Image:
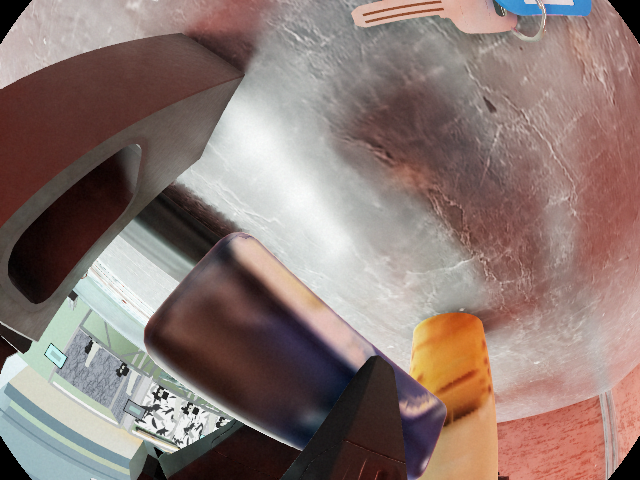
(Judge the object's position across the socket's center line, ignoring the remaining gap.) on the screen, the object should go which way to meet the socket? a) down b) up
a

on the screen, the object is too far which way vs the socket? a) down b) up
b

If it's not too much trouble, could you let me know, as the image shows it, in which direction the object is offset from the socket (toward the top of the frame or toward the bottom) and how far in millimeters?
Toward the top of the frame, 5.7 mm

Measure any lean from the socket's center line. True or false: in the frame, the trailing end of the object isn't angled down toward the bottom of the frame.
False

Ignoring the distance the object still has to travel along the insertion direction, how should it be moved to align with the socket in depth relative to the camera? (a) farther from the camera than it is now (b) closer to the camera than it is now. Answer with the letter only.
b
